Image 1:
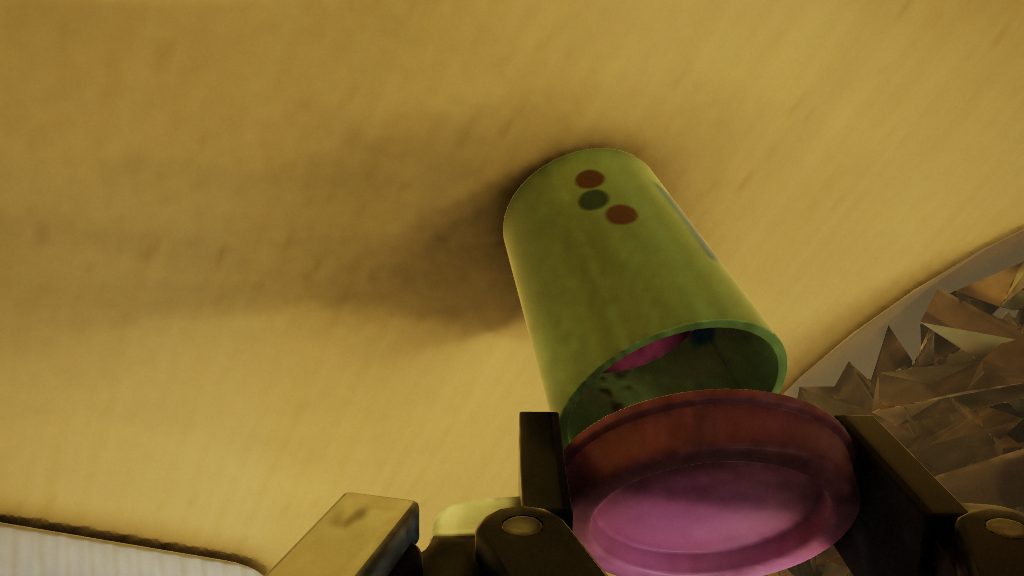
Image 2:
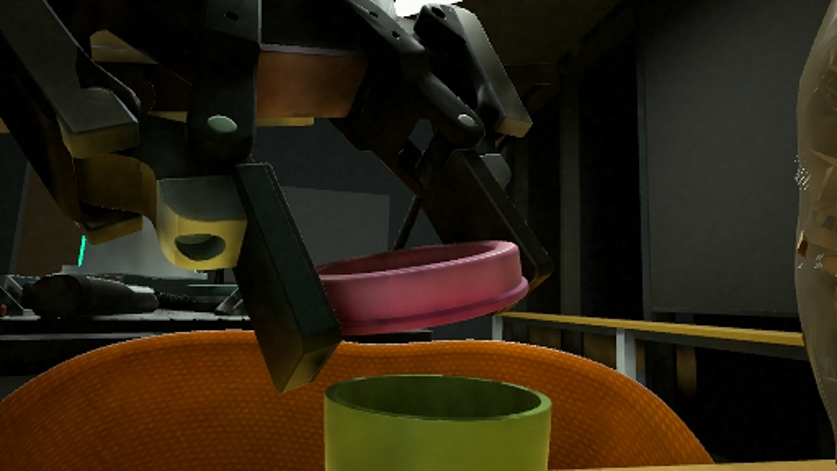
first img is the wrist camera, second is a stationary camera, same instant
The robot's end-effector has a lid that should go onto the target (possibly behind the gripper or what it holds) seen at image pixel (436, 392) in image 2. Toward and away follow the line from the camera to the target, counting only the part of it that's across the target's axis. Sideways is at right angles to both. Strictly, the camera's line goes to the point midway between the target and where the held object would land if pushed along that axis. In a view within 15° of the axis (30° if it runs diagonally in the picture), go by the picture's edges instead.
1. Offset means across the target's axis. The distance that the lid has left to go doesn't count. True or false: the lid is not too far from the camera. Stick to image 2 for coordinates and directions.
False
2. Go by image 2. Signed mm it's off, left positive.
5.9 mm
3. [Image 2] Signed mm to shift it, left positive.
-5.9 mm
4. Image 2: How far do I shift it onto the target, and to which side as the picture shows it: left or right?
5.9 mm to the right
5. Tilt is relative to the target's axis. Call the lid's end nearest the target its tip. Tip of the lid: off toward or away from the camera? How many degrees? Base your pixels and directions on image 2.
Away, 11°
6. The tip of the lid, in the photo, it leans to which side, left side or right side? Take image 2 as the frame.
right
